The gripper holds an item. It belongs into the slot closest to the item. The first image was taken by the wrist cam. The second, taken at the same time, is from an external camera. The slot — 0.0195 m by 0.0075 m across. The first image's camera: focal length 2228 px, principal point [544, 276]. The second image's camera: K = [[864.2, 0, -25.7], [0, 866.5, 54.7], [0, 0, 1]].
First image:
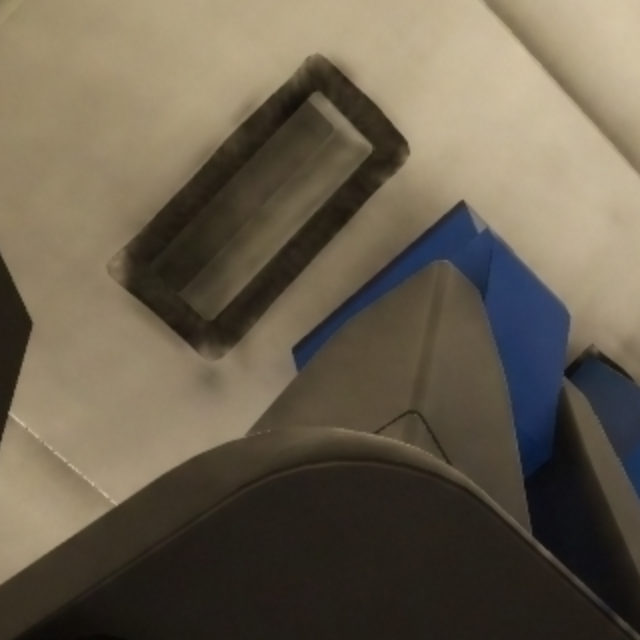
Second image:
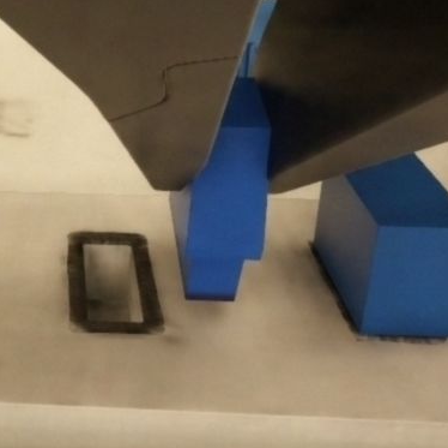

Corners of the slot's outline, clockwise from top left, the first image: [317, 86], [379, 150], [212, 327], [146, 265]
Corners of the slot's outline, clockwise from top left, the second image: [82, 239], [132, 241], [145, 323], [87, 320]
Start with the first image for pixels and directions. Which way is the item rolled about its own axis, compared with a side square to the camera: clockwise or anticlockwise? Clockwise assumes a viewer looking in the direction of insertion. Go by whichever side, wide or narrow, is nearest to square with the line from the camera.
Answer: Anticlockwise
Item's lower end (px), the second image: [199, 247]
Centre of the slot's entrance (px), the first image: [264, 207]
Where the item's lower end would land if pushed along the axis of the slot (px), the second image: [197, 272]
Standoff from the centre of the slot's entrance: 4.1 mm
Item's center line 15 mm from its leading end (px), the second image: [214, 169]
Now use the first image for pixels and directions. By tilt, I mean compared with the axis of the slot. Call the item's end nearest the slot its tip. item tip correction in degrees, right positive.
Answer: -11
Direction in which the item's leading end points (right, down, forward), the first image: [-0.21, -0.43, 0.88]
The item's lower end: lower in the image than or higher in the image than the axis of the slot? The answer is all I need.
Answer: Lower
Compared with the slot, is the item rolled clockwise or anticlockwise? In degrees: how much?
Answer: Anticlockwise, 1 deg
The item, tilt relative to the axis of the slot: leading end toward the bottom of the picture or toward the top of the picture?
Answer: Up
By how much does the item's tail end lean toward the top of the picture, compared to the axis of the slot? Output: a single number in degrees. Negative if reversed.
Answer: -11
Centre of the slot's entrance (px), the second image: [111, 278]
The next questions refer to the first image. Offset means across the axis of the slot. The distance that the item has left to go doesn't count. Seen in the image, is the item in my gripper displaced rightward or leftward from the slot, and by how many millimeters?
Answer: Rightward, 9.9 mm
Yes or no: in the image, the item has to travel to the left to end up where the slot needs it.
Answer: Yes
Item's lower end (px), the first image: [402, 299]
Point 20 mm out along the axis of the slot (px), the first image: [346, 262]
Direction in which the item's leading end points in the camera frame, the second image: [0.02, 0.81, 0.59]
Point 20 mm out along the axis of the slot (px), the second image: [116, 150]
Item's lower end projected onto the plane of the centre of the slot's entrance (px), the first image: [384, 287]
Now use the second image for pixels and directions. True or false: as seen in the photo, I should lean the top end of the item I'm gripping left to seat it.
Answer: True
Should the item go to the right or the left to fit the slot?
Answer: It should go to the left.
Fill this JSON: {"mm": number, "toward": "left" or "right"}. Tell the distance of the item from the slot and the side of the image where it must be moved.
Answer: {"mm": 11.9, "toward": "left"}
